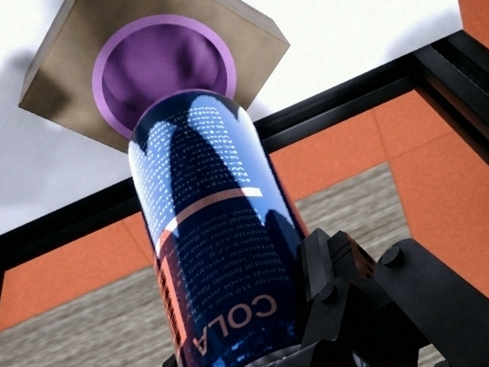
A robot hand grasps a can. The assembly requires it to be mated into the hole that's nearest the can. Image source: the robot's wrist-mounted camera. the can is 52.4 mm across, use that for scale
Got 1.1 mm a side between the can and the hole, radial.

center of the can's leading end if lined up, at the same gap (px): [171, 108]

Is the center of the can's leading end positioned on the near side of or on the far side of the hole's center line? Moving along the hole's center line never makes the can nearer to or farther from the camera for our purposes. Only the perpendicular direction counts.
far side

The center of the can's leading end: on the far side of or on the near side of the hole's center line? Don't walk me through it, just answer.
far side
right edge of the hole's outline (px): [226, 70]
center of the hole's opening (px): [165, 83]
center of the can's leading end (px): [188, 136]
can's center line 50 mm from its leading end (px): [217, 212]

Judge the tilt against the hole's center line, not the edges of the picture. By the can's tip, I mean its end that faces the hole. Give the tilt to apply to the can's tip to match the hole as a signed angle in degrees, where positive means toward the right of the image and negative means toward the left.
+3.7°

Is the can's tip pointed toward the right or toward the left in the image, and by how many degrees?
Toward the left, 3.7°

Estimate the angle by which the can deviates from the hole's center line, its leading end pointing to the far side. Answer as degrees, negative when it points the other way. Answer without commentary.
-5.7

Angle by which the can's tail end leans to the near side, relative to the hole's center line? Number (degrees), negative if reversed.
-5.7
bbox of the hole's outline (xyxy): [101, 23, 227, 138]
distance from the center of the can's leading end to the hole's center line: 15.0 mm
